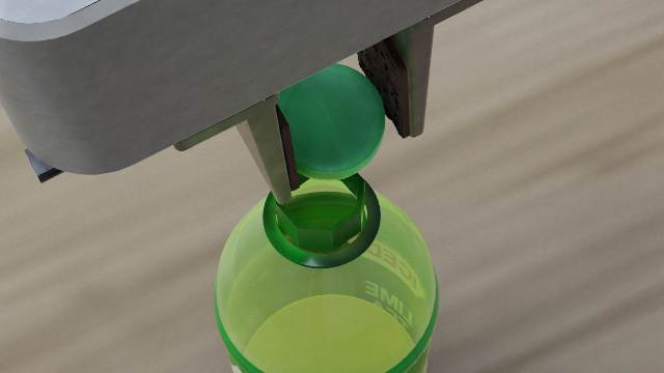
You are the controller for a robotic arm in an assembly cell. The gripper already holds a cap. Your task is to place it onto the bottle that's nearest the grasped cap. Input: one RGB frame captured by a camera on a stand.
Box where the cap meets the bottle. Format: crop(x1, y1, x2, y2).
crop(170, 0, 450, 280)
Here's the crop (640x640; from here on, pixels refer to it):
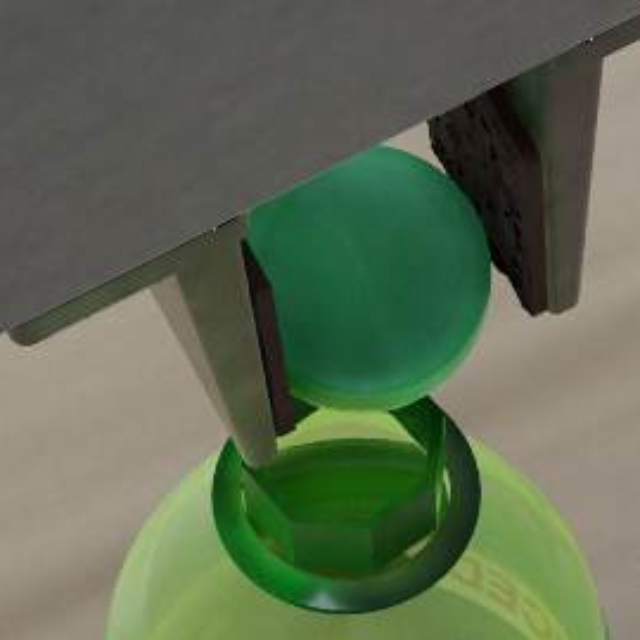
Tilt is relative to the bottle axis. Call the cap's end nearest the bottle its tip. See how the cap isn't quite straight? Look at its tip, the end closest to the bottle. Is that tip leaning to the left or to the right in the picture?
Left
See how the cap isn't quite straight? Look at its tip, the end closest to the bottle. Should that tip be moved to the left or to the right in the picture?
Right
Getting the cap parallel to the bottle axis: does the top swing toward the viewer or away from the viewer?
Away
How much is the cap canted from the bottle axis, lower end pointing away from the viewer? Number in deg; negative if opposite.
19
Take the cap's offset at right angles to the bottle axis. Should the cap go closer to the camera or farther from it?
Closer
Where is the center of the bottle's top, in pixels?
[343, 439]
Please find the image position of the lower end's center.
[359, 291]
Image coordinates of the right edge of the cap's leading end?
[484, 285]
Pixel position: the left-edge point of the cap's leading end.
[233, 296]
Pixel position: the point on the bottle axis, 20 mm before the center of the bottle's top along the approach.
[338, 356]
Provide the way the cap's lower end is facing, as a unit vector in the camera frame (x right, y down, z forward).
[-0.03, 0.16, 0.99]
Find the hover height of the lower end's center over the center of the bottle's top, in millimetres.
14.6
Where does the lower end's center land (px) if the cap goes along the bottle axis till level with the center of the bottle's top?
[362, 352]
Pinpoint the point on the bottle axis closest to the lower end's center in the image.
[340, 379]
